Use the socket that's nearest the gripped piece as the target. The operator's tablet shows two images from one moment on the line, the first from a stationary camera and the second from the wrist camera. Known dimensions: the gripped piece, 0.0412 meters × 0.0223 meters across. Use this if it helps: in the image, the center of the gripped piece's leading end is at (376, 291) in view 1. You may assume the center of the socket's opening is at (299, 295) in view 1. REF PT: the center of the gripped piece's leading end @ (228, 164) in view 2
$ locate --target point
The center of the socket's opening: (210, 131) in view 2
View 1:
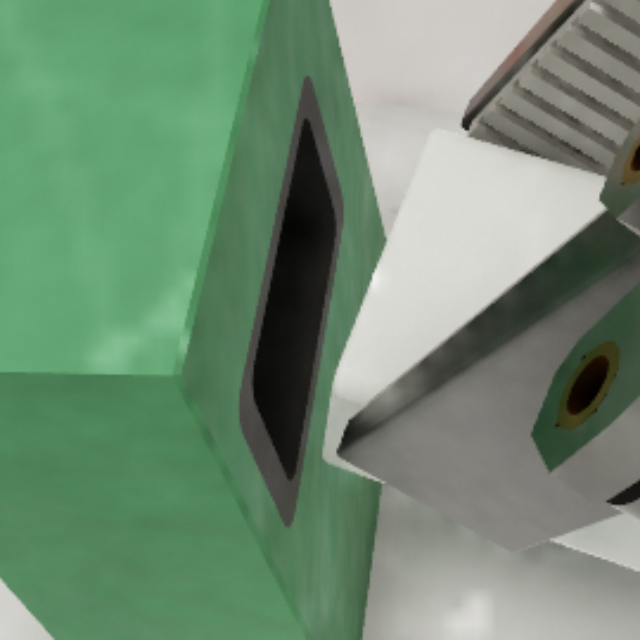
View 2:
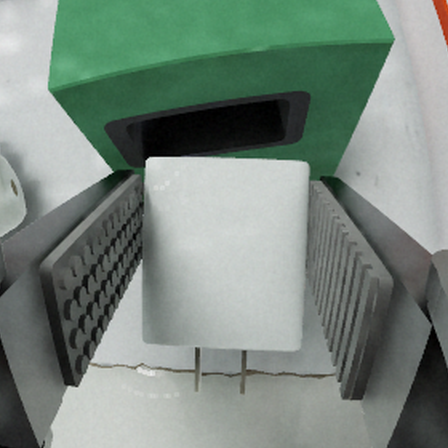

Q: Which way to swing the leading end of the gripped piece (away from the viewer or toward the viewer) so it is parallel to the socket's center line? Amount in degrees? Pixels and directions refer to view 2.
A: 15 degrees away
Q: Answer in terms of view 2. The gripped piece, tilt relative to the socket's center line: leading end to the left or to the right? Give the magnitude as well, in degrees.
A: 11 degrees right
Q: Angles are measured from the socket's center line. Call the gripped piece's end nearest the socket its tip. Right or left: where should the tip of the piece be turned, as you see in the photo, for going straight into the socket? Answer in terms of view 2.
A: left
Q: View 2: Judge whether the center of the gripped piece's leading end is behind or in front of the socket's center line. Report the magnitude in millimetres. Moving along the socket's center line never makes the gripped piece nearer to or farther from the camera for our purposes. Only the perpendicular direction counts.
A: 3.7 mm behind
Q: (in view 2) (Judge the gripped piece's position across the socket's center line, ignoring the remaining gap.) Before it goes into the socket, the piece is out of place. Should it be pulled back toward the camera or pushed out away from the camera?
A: Pulled back
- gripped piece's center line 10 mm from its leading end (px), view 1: (453, 315)
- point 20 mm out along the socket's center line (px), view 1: (461, 296)
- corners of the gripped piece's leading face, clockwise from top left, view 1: (433, 116), (412, 222), (317, 469), (330, 380)
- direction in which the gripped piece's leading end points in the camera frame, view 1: [-0.93, -0.30, 0.19]
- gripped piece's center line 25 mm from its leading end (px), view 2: (225, 257)
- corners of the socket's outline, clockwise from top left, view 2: (122, 124), (291, 97), (284, 140), (145, 162)
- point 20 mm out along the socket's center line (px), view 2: (220, 200)
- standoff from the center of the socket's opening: 8.7 mm
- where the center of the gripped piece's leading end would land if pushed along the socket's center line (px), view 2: (224, 136)
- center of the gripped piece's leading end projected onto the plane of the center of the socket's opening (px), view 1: (308, 291)
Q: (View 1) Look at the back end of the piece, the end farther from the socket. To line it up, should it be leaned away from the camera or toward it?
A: Toward it
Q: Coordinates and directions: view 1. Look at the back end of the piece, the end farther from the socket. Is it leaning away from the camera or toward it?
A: Away
